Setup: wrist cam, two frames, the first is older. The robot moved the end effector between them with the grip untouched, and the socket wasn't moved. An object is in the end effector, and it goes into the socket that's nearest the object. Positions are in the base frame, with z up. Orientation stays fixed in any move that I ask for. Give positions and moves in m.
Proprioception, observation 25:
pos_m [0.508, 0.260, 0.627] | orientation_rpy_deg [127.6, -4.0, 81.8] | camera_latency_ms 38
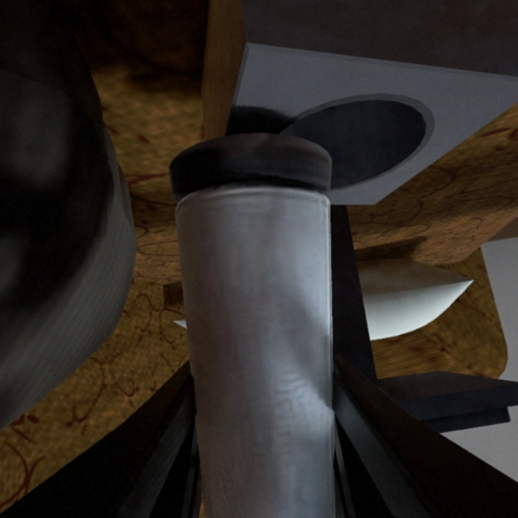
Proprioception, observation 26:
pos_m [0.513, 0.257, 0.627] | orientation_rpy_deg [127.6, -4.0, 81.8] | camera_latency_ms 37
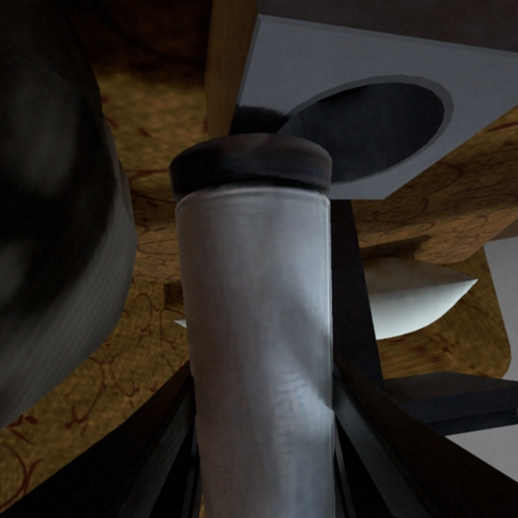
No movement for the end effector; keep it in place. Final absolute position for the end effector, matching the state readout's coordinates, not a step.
[0.513, 0.257, 0.627]

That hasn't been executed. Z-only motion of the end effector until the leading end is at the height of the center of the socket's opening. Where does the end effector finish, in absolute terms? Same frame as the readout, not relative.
[0.513, 0.257, 0.622]

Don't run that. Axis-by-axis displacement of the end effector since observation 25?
[0.005, -0.003, 0.000]
